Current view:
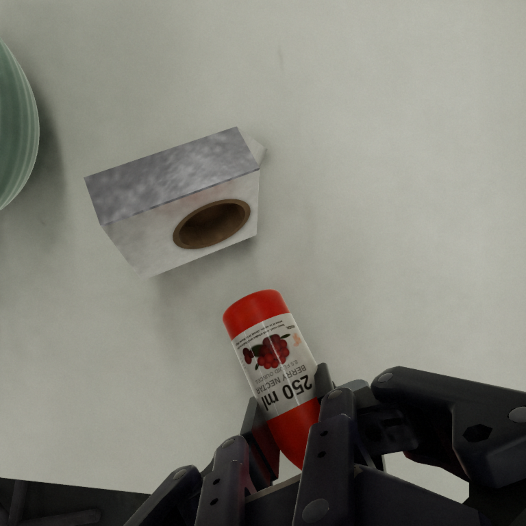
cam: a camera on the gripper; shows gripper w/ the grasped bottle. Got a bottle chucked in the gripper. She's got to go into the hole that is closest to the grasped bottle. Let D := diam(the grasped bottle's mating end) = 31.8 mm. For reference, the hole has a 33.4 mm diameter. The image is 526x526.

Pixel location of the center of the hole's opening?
(212, 225)

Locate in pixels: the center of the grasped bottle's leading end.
(249, 302)

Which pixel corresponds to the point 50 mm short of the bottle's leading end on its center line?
(294, 398)

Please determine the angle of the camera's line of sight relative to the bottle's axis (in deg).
74.6°

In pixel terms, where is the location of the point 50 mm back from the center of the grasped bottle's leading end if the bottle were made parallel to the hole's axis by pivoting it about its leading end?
(295, 398)

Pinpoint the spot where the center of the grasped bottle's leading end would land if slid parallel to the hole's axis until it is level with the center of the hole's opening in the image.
(222, 244)

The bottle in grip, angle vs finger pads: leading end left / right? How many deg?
Left, 1.7°

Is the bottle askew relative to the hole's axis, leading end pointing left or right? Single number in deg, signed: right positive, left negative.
0.1

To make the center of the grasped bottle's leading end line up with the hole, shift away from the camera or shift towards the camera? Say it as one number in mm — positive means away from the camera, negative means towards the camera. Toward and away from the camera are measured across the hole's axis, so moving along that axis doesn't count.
-23.0

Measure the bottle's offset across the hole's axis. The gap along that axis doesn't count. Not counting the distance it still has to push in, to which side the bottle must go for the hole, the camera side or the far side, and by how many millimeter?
To the camera side, 23.0 mm.

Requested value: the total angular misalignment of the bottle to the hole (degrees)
0.1°
